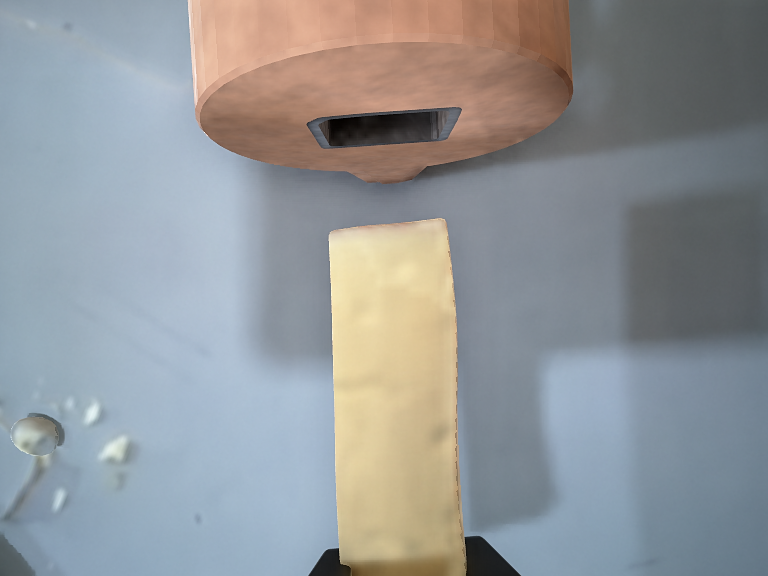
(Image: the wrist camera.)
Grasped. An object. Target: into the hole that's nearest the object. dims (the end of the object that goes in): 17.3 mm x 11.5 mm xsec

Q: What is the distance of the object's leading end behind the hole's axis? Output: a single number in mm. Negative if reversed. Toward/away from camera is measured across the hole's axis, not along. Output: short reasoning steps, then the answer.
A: Leading end at (390, 223), hole at (384, 130)
Gap along the axis ≈ 16.2 mm
Pushed straight in, it lands at (383, 106)
Its miss has a component of 23.0 px toward the viewer
Scale that way ≈ 2.28 px/mm
Offset = 23.0 / 2.28 = 10.1 mm
Answer: -10.1

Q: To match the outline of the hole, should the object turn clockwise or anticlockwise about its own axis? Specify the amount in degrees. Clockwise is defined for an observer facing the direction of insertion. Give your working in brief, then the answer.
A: Across its leading end, its midline runs from (336, 228) to (447, 217)
Matched to the hole, that would run from (334, 227) to (446, 218)
So it's rolled about 8° anticlockwise
Answer: 8° clockwise

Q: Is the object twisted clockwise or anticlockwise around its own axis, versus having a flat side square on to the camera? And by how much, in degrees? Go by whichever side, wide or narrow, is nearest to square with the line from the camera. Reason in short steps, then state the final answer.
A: Across its leading end, its midline runs from (336, 228) to (447, 217)
Square to the camera, that would run from (334, 227) to (446, 218)
So it's rolled about 8° anticlockwise
Answer: 8° anticlockwise

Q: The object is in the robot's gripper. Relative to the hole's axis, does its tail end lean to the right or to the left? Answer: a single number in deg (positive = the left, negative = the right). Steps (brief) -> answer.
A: Leading end at (390, 223)
30 mm back along its center line: (406, 435)
If it were straight, that would be at (403, 435)
The difference has a component of 2.8 px to the right
At about 7.08 px/mm, that's 2.8 / 7.08 = 0.4 mm
Its tail end leans asin(0.4 / 30) = 1° that way, so its leading end points to the left
Answer: -1

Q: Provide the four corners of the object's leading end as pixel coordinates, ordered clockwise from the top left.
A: (324, 223), (445, 212), (448, 222), (346, 232)
